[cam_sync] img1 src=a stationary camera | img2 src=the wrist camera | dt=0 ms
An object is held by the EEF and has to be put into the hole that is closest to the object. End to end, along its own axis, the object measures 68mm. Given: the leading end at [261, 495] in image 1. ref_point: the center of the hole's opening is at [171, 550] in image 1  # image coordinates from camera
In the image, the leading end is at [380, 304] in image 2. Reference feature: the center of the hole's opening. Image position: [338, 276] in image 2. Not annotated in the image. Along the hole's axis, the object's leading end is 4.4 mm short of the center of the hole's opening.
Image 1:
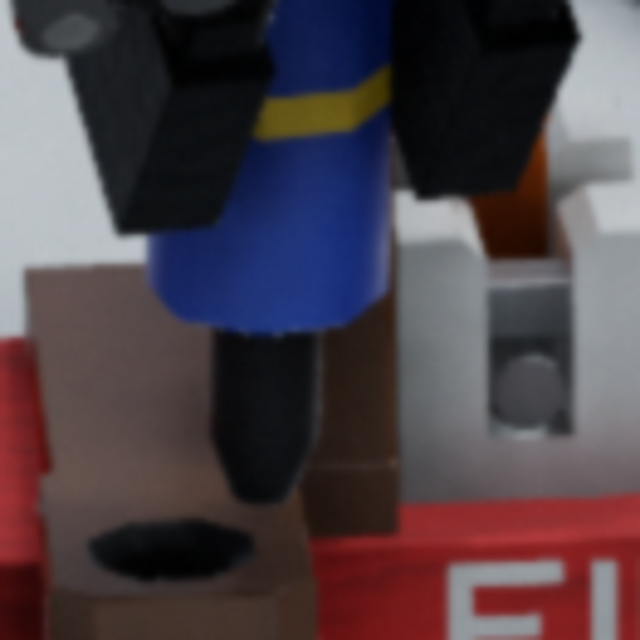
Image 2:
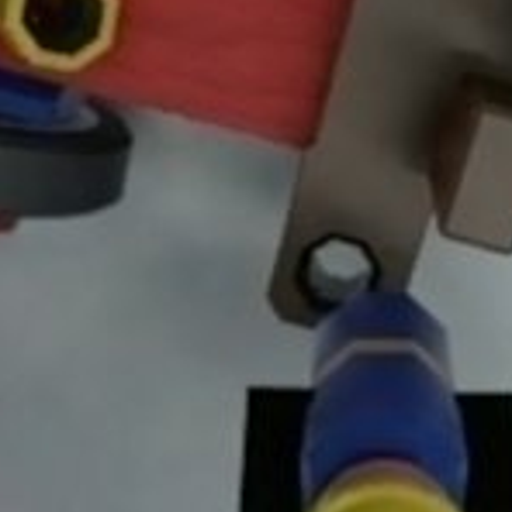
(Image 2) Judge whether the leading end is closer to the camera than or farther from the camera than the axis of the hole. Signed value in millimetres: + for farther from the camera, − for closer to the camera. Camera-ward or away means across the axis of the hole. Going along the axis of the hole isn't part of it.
+2.1
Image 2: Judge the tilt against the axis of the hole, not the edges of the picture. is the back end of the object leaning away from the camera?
yes
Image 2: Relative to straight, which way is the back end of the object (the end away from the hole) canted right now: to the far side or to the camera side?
Far side
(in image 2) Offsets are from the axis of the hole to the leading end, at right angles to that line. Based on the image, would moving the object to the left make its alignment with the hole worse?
No
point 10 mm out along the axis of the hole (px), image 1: [168, 421]
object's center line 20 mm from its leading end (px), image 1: [267, 238]
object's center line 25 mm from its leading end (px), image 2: [381, 382]
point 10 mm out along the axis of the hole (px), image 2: [334, 298]
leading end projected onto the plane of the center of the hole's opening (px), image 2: [381, 295]
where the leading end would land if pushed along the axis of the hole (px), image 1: [262, 551]
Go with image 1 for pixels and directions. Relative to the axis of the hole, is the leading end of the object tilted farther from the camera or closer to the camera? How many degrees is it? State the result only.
3° farther
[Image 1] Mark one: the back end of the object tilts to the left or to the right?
right
